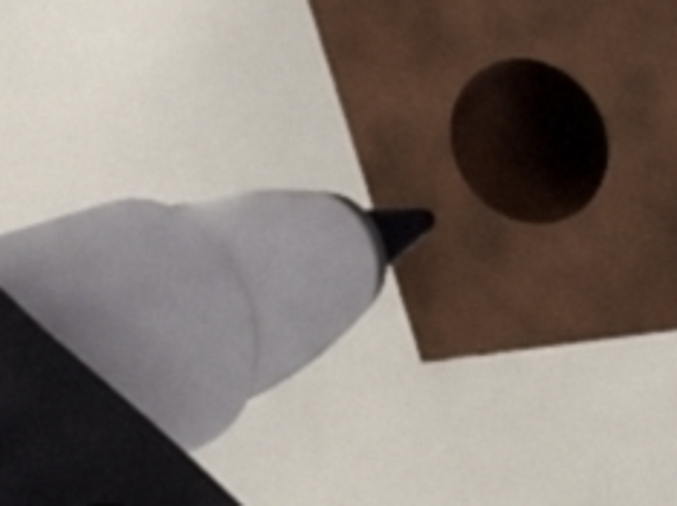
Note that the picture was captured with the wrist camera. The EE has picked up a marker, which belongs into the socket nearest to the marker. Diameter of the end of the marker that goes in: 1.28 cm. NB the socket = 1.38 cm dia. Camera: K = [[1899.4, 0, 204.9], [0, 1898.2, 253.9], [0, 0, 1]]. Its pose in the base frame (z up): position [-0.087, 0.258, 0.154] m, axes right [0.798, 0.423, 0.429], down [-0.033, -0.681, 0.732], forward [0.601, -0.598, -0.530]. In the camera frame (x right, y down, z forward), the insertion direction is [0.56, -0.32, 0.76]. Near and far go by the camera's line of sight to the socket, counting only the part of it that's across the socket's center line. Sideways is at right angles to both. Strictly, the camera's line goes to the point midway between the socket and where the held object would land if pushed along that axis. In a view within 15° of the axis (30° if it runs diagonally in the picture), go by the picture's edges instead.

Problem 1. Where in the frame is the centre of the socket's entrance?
[527, 142]

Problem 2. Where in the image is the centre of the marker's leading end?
[411, 224]

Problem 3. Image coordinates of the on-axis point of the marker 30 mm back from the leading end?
[125, 335]

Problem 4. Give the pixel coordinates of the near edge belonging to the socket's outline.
[592, 100]

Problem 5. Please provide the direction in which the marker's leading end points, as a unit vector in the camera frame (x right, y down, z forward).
[0.66, -0.24, 0.72]

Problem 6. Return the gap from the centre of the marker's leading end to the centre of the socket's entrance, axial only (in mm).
20 mm

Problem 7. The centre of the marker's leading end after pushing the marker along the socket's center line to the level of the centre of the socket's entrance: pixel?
[532, 146]

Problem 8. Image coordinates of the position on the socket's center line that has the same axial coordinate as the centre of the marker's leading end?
[405, 219]

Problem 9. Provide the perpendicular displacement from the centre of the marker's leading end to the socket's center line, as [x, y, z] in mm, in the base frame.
[-0.2, 0.0, -0.5]

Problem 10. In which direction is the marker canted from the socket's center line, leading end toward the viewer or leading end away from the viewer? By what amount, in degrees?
Toward, 3°

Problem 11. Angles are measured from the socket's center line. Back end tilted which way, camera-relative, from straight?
Away from the camera.

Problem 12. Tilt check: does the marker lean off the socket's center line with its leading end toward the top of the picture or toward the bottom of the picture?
Down

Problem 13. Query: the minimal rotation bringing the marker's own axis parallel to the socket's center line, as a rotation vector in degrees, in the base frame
[0, 8, -1]

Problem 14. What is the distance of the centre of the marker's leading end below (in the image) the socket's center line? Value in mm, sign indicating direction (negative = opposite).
0
